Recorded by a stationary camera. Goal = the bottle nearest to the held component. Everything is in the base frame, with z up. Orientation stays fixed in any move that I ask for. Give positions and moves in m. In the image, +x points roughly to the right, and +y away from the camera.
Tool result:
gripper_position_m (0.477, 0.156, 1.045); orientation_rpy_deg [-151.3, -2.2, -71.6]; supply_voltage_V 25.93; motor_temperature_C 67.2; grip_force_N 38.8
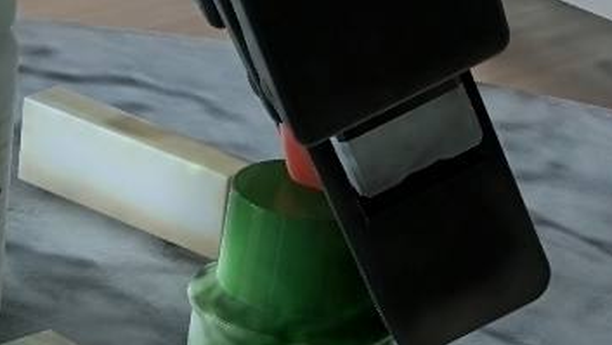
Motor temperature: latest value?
67.2 C
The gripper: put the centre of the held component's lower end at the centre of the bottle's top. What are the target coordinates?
(0.469, 0.152, 1.041)
